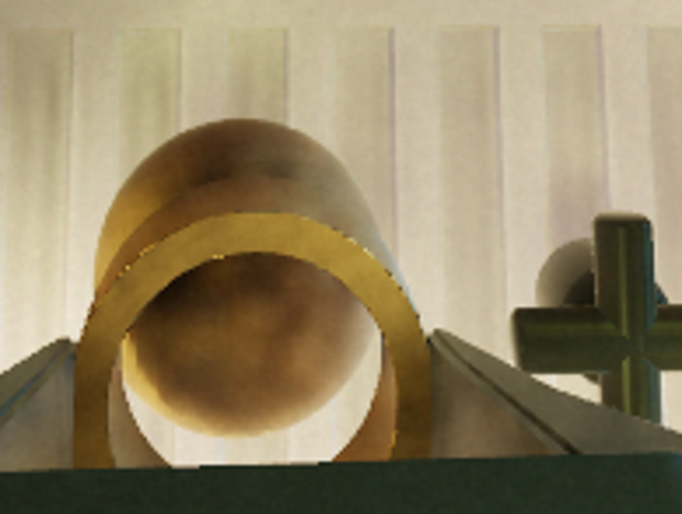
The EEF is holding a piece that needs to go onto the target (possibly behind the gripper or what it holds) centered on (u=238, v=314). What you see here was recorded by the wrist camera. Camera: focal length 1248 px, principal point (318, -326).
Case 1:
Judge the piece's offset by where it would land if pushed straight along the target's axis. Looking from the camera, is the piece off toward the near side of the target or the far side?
Far side
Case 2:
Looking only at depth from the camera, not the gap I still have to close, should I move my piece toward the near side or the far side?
Toward the near side.
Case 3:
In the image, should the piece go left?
Yes
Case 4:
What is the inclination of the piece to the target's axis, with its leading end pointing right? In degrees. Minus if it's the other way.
0
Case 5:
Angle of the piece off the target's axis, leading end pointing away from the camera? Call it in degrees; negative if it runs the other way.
-3
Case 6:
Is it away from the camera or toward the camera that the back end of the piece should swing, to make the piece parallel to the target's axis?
Toward
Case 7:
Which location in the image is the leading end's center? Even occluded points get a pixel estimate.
(252, 350)
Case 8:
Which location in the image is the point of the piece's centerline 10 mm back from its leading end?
(252, 384)
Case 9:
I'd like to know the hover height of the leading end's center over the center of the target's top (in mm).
2.5
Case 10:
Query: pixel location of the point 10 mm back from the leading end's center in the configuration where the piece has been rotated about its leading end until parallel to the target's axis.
(252, 379)
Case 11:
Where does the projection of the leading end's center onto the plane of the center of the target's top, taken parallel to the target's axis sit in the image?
(252, 343)
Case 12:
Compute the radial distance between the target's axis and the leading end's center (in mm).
3.9
